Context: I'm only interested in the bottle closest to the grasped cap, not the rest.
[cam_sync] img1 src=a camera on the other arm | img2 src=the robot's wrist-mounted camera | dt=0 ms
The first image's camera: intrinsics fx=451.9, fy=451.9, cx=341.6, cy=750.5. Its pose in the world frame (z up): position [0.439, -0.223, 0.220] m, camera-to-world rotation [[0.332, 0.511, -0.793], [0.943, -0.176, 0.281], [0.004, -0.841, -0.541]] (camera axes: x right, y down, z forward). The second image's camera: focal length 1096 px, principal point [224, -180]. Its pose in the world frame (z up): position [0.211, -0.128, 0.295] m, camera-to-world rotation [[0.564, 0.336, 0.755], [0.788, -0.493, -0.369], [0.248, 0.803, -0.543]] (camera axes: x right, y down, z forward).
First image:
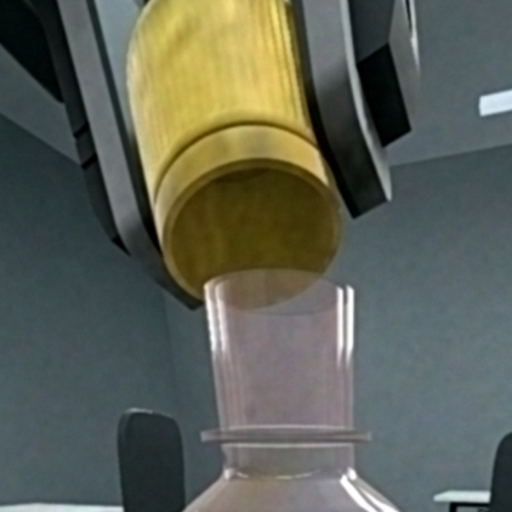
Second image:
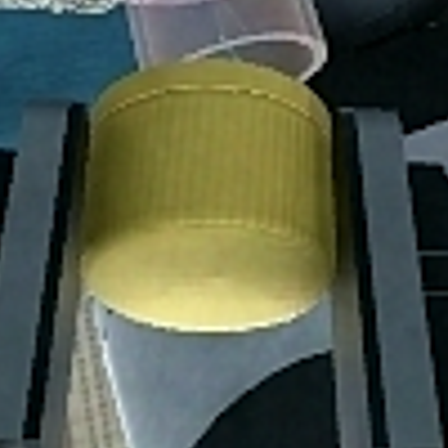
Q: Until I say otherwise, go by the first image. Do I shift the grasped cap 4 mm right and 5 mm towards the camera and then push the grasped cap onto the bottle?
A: No. Tilt the grasped cap's rear end 8.9° right and 17.4° towards the camera, pivoting on its leading end. Then make that move, and guide it straight on.
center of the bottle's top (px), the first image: [279, 294]
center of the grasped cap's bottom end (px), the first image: [254, 247]
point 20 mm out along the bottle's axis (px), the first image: [269, 105]
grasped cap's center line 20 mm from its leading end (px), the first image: [223, 89]
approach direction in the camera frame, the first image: [0.00, 0.84, 0.54]
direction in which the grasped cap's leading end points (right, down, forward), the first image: [0.19, 0.94, 0.28]
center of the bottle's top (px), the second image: [237, 77]
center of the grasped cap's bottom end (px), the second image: [210, 127]
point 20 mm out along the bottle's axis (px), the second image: [278, 226]
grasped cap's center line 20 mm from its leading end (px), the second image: [206, 282]
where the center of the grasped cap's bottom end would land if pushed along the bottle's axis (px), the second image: [198, 78]
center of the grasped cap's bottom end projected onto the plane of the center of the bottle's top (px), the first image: [257, 301]
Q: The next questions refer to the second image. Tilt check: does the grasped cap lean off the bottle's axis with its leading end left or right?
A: right
